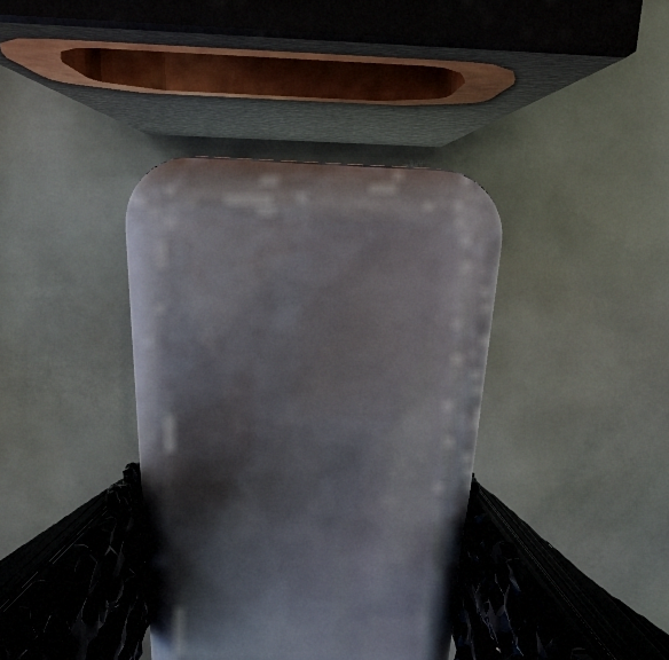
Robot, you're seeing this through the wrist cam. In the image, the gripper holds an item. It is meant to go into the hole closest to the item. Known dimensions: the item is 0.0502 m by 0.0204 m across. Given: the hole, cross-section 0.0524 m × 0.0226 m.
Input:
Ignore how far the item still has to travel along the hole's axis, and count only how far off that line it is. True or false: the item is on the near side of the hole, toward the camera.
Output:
True

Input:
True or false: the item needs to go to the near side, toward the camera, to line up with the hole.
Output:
False

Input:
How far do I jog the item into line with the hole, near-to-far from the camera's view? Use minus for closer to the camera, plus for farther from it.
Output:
+4.7 mm

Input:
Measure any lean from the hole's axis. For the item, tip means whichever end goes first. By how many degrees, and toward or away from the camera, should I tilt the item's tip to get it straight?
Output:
5 degrees, away from the camera.

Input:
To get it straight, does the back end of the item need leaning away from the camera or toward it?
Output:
Toward the camera

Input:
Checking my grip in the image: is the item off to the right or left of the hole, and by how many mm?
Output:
Right, 6.7 mm

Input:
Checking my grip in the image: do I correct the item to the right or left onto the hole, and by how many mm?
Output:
Left, 6.7 mm

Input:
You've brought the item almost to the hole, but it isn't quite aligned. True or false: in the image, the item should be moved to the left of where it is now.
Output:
True
